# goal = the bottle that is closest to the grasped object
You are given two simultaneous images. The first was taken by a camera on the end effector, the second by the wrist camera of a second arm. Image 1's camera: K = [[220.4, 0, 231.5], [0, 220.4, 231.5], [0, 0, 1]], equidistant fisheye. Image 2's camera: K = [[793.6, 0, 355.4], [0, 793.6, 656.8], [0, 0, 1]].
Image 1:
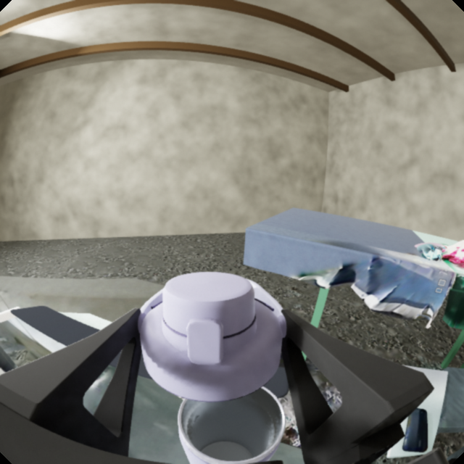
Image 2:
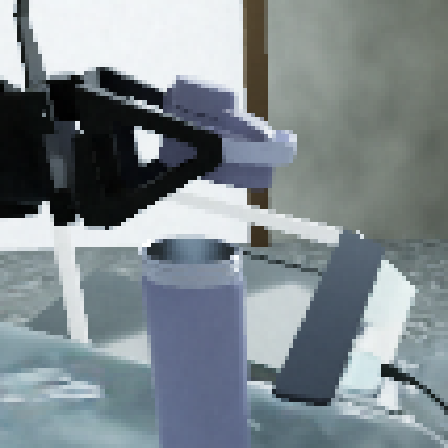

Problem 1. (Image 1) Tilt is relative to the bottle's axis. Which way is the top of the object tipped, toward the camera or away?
away
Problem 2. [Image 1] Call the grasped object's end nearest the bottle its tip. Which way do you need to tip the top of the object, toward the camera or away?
toward
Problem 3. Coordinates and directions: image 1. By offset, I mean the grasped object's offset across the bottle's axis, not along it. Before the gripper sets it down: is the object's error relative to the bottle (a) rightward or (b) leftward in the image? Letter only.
b
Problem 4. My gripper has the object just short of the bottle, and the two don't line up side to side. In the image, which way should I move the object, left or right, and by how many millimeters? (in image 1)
Right, 12.9 mm
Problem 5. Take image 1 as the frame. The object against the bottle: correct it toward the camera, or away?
toward the camera
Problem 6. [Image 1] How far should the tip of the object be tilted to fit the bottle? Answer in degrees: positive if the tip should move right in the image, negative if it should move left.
-2°
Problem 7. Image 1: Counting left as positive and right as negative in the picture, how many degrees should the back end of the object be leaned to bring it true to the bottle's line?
-2°
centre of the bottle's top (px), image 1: [232, 416]
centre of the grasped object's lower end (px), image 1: [211, 353]
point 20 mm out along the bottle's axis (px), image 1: [234, 401]
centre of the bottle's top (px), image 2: [190, 249]
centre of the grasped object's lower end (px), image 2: [216, 172]
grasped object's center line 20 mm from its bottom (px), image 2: [220, 135]
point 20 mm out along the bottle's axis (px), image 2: [188, 214]
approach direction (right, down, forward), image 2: [-0.06, 0.75, 0.66]
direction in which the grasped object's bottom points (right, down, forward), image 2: [-0.23, 0.75, 0.62]
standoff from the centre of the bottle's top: 41.4 mm
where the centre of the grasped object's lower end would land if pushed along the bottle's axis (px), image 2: [220, 245]
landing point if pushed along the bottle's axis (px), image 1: [212, 393]
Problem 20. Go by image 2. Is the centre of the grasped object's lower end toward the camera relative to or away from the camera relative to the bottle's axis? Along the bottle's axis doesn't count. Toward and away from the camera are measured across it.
away
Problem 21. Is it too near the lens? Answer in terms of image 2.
No
